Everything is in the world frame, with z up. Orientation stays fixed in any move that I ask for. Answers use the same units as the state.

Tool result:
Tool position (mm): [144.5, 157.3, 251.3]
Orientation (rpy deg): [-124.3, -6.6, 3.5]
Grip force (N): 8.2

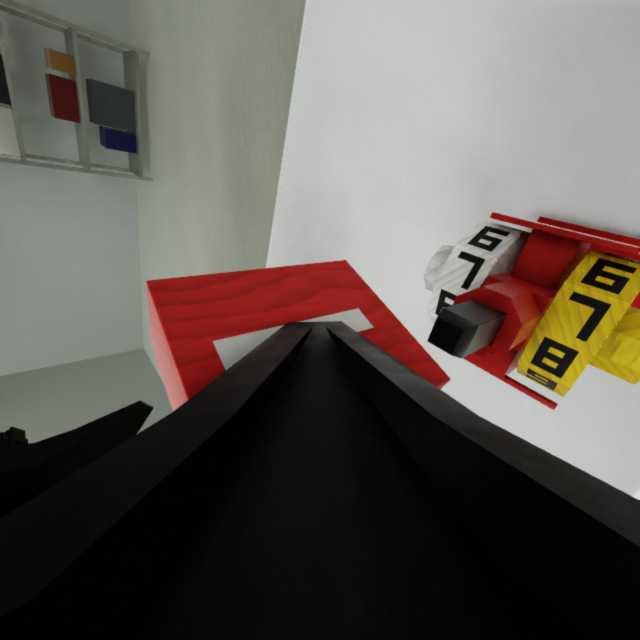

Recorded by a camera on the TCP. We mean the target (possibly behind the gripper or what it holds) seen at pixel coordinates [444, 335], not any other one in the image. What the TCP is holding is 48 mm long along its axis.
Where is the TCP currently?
[144.5, 157.3, 251.3]
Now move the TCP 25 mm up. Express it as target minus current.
[0.0, 0.0, 25.0]
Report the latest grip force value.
8.2 N
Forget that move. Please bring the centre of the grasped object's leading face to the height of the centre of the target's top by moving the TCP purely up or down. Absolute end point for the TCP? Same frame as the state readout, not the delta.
[144.5, 157.3, 225.6]
